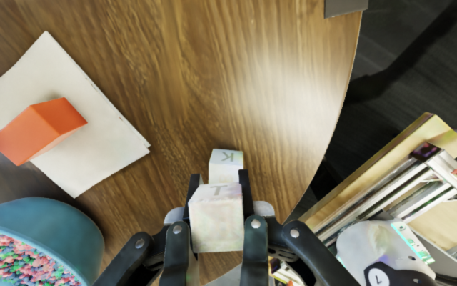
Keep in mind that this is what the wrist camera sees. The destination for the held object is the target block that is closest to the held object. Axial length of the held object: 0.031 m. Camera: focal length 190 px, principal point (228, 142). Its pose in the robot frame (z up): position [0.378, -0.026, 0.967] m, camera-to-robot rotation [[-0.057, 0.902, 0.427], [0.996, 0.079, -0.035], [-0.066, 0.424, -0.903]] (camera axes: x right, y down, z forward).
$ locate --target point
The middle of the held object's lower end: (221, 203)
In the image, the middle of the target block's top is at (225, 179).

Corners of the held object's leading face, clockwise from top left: (199, 184), (241, 181), (244, 222), (203, 225)
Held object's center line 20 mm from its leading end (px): (218, 216)
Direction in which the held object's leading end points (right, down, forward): [0.06, -0.08, 0.99]
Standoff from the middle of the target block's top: 33.5 mm

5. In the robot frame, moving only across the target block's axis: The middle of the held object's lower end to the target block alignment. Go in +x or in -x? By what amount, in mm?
3.9 mm +x

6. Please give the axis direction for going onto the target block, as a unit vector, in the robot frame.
[0.00, 0.00, -1.00]

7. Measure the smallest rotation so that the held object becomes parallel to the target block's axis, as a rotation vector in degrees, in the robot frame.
[-1, 20, 0]

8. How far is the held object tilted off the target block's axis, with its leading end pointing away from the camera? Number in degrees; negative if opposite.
20

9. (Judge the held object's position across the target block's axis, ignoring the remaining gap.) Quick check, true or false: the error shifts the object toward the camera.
True

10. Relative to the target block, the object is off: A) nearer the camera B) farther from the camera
A

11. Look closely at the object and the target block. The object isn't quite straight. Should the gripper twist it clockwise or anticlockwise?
clockwise

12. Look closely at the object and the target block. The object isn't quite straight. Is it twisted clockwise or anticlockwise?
anticlockwise

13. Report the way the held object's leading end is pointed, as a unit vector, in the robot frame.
[0.35, 0.01, -0.94]
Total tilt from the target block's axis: 20°
